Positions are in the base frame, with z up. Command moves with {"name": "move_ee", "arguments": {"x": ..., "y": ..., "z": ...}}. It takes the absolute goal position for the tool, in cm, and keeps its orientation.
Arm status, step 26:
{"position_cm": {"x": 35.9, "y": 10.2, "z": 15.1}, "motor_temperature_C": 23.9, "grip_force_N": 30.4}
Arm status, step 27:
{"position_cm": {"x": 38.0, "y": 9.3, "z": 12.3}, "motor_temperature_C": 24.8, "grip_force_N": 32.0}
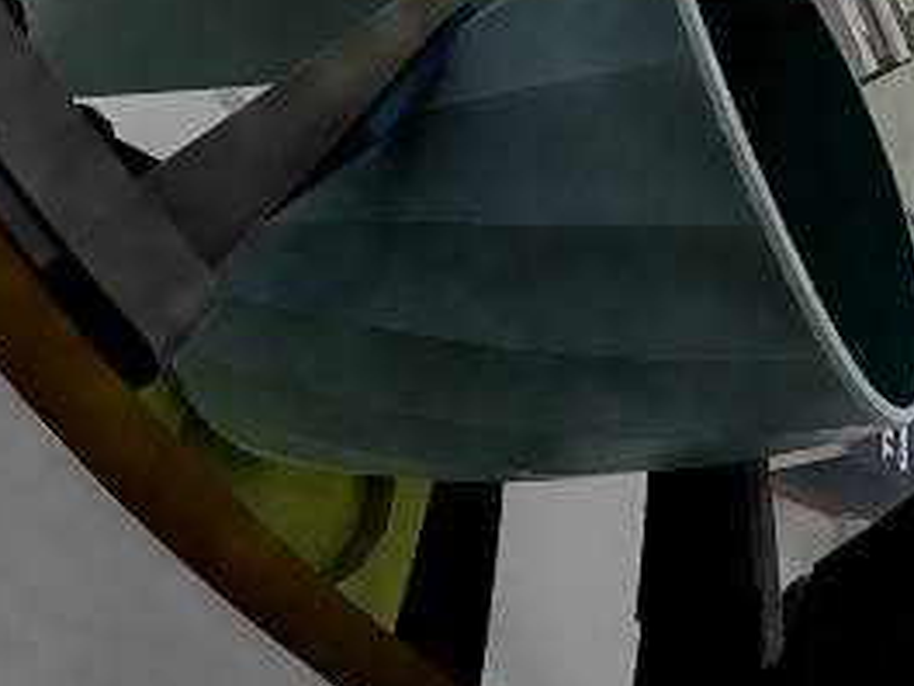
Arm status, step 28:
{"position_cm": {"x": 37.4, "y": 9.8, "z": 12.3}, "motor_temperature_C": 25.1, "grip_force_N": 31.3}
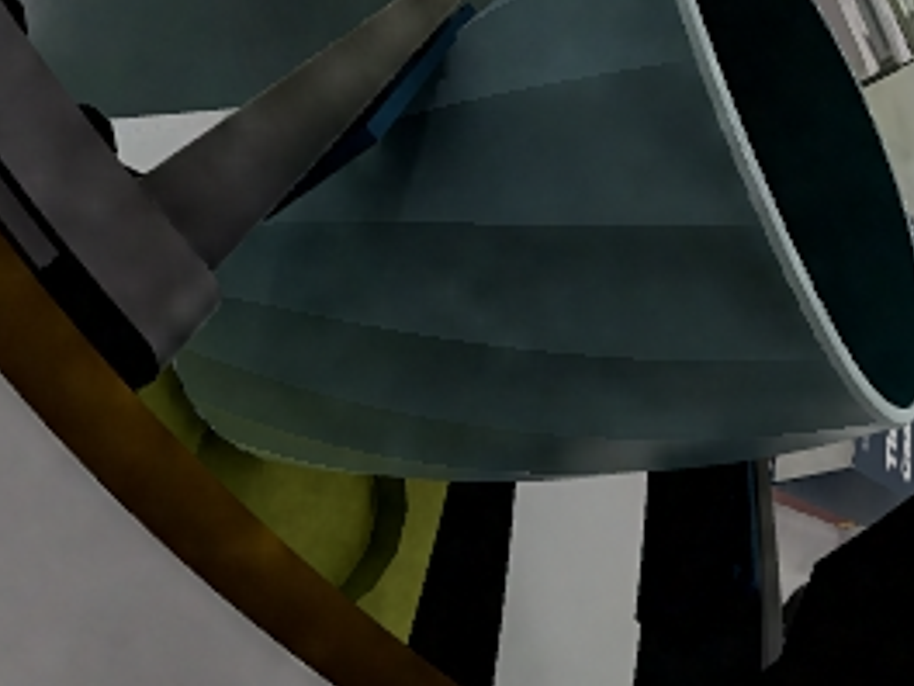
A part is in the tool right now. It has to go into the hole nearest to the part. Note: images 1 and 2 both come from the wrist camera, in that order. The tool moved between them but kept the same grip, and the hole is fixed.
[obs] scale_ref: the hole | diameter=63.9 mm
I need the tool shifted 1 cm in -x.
{"name": "move_ee", "arguments": {"x": 36.4, "y": 9.8, "z": 12.3}}

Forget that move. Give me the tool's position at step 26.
{"x": 35.9, "y": 10.2, "z": 15.1}
